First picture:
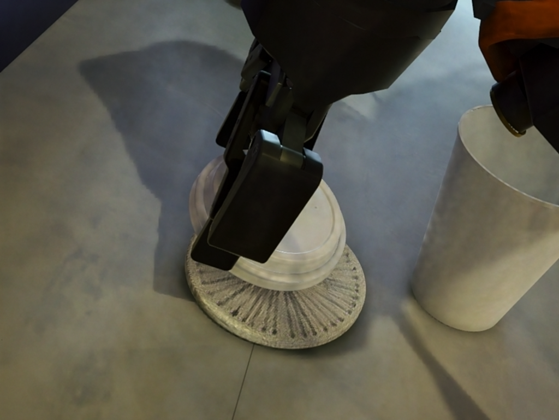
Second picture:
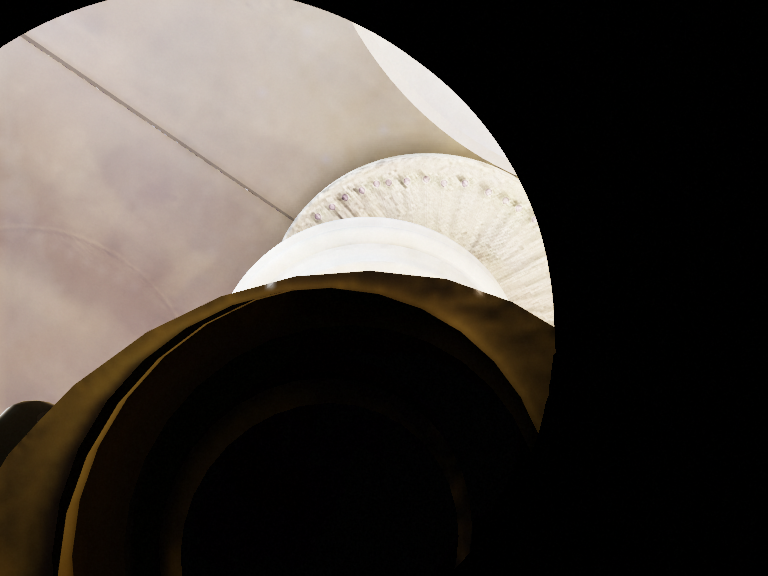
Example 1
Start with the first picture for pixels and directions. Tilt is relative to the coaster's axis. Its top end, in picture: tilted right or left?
right
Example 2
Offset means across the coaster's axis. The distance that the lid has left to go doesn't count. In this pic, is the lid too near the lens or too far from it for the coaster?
Too far
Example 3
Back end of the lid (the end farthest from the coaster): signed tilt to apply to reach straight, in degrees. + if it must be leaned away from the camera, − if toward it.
5°
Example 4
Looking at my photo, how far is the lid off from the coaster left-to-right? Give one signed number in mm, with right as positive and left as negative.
-13.6 mm
